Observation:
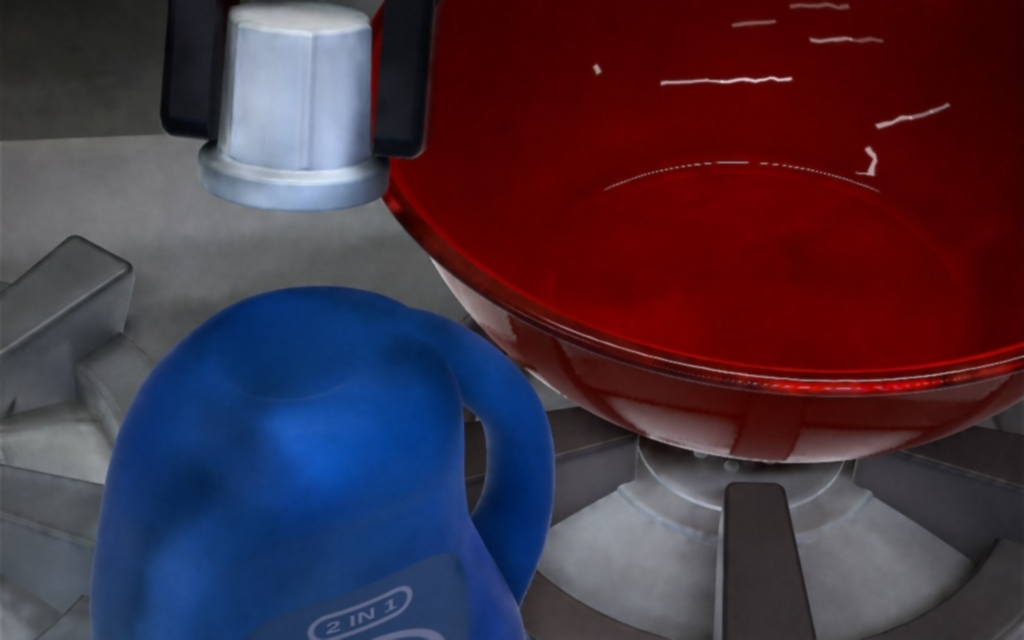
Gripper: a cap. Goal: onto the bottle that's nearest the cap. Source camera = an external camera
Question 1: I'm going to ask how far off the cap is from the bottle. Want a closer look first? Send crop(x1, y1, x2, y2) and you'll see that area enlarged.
crop(60, 0, 600, 540)
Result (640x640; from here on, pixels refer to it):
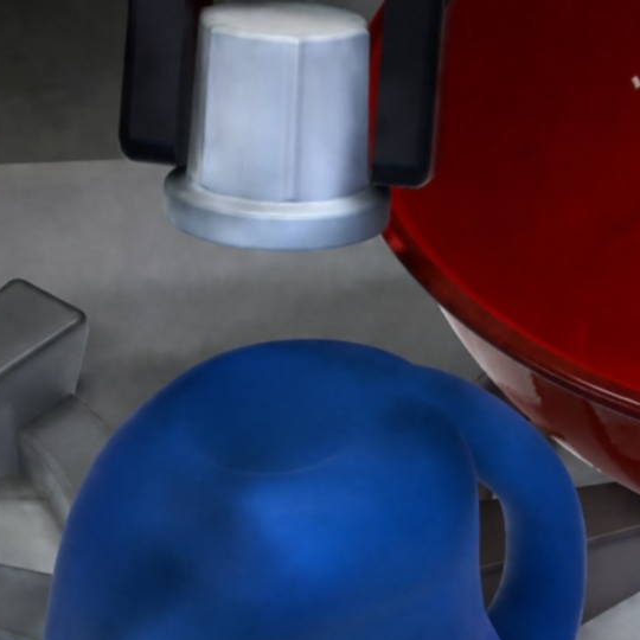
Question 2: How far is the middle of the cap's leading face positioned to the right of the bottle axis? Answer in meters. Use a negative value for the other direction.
0.0014
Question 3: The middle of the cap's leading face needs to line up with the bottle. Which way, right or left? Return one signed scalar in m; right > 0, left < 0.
-0.0014
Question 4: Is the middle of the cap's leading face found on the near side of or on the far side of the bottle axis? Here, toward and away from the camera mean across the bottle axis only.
Far side
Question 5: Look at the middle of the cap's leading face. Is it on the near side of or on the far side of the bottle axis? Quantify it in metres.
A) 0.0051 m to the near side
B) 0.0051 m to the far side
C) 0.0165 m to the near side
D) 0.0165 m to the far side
B
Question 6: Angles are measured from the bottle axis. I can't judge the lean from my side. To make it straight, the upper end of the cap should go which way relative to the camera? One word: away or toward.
toward
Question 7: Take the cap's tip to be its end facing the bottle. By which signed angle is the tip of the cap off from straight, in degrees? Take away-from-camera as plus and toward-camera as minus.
-20.9°
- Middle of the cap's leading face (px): (277, 218)
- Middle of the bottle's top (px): (275, 406)
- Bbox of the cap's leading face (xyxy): [163, 186, 389, 253]
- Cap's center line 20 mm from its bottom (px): (282, 50)
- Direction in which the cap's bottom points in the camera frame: [-0.07, 0.94, 0.35]
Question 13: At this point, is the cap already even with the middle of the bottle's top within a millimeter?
No
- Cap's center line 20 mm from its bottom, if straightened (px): (269, 77)
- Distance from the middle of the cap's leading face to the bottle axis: 0.0053 m
